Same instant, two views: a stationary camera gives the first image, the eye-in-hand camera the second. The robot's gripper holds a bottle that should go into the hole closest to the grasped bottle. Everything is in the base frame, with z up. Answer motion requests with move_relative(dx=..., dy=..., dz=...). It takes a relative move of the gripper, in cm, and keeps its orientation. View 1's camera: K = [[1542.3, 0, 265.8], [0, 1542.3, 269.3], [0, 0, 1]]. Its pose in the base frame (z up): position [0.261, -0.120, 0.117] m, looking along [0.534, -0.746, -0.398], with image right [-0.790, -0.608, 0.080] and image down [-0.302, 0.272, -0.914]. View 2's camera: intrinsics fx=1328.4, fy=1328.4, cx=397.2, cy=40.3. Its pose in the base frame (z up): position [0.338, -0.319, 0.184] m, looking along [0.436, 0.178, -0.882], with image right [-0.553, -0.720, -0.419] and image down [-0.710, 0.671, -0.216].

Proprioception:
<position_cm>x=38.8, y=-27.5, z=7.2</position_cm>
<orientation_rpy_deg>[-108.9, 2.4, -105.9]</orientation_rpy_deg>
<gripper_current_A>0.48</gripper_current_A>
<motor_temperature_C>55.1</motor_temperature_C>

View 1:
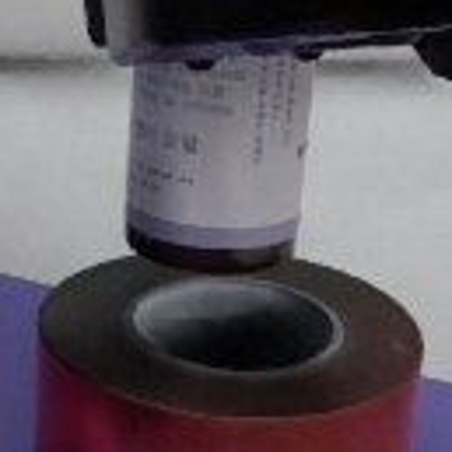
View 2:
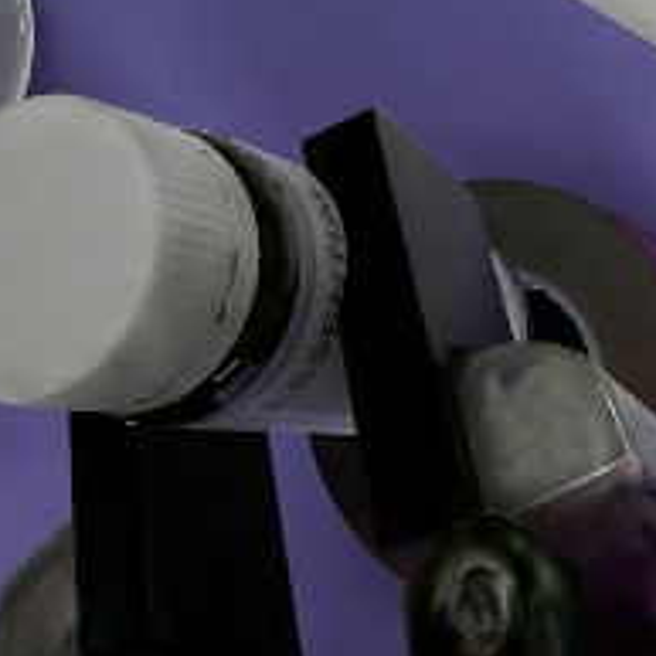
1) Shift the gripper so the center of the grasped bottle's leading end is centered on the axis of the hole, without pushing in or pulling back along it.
move_relative(dx=-0.7, dy=0.2, dz=0.0)
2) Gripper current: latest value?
0.48 A
